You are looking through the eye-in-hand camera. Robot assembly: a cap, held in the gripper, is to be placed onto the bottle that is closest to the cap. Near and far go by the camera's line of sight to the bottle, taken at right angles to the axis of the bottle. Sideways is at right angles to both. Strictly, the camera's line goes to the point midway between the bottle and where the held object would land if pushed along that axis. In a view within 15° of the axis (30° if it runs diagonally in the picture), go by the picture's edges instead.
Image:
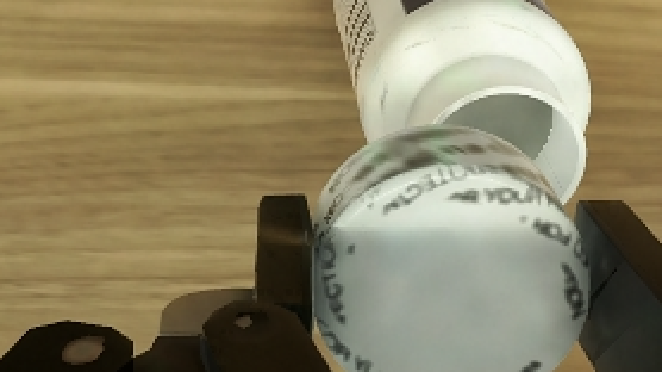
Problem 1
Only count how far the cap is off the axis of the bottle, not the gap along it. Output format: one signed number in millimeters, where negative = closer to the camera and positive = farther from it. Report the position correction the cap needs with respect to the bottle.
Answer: 10.4
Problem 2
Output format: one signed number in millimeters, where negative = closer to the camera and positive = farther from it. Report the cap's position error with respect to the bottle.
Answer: -10.4
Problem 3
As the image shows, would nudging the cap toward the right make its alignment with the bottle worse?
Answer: No
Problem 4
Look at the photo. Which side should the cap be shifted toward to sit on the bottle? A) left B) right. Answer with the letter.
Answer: B
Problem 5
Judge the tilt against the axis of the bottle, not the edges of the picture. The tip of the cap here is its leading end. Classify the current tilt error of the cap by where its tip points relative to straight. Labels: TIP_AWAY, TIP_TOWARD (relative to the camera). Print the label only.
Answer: TIP_AWAY
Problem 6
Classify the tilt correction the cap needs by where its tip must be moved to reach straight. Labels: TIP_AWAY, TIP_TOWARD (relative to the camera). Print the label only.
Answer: TIP_TOWARD
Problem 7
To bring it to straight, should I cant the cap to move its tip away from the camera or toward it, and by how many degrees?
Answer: Tip toward the camera, 6°
